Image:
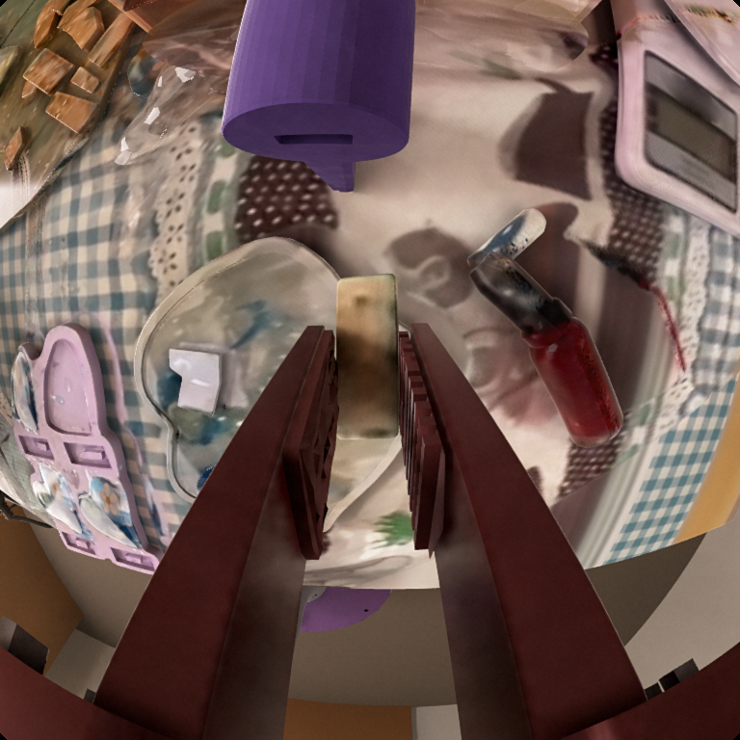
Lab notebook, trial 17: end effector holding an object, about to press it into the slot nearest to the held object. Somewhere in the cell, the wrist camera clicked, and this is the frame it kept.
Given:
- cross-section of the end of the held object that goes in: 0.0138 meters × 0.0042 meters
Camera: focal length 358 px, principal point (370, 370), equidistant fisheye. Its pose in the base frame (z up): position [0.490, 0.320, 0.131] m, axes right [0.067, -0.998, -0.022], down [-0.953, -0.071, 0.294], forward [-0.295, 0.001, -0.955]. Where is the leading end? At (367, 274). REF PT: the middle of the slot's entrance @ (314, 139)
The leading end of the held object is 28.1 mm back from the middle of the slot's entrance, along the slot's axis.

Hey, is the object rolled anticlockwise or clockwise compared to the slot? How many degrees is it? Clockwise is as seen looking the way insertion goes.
Anticlockwise, 8°

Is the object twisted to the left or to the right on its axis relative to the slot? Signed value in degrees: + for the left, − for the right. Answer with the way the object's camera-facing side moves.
+8

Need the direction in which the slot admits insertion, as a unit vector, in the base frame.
[1.00, 0.00, 0.00]

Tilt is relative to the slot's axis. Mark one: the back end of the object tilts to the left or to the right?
right

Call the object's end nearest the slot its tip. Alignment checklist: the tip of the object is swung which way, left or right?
left

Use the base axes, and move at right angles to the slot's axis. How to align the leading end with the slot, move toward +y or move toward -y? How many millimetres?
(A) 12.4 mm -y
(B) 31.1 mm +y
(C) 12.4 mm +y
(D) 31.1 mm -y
C

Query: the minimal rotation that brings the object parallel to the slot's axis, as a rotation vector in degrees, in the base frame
[0, -7, -5]

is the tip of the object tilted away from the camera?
yes

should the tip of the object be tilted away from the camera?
no

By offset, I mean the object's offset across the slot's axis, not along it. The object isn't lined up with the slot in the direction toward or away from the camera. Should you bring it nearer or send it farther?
Nearer

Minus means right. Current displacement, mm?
-13.2 mm

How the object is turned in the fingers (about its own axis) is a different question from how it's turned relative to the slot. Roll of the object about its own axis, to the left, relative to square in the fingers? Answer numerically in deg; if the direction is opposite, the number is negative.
+9
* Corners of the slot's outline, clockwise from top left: (272, 135), (352, 134), (354, 144), (280, 144)
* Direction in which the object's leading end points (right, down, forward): [-0.02, -0.98, -0.18]
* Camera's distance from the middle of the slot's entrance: 7.7 cm
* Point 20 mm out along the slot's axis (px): (307, 232)
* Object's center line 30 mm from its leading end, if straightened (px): (359, 401)
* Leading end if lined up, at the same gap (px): (305, 272)
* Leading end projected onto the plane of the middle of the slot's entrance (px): (376, 152)
